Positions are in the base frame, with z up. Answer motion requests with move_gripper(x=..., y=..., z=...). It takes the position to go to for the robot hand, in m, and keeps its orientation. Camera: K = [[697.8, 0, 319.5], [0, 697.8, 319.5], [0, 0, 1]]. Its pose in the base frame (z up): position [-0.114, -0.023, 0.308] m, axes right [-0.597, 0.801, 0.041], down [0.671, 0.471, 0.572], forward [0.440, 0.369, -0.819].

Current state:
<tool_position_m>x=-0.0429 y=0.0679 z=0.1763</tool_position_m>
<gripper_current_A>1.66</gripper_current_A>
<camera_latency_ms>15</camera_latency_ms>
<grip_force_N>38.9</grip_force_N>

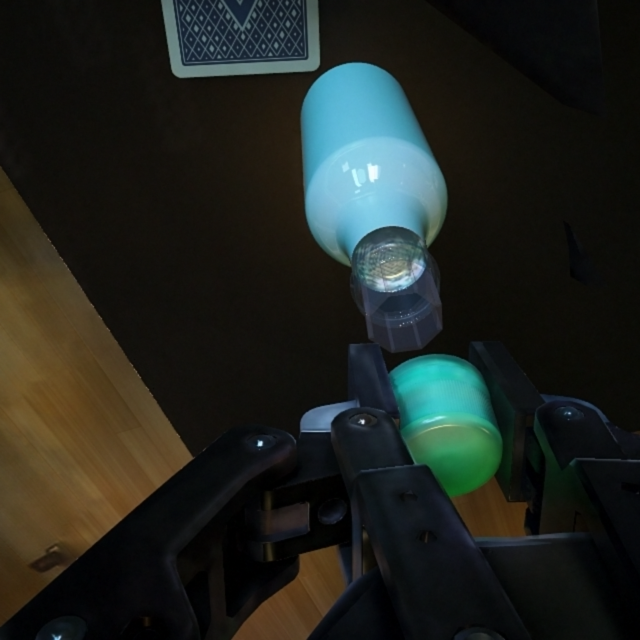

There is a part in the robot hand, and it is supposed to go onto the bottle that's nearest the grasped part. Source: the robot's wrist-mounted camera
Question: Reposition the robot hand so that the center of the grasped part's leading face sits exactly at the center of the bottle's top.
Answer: move_gripper(x=-0.0446, y=0.0627, z=0.1522)
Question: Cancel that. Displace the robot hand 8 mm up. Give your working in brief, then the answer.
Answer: Now at x=-0.0429 y=0.0679 z=0.1763
Move by x=0.0000 y=0.0000 z=0.0080
x: -0.0429 + 0.0000 = -0.0429
y: 0.0679 + 0.0000 = 0.0679
z: 0.1763 + 0.0080 = 0.1843
Answer: move_gripper(x=-0.0429, y=0.0679, z=0.1843)
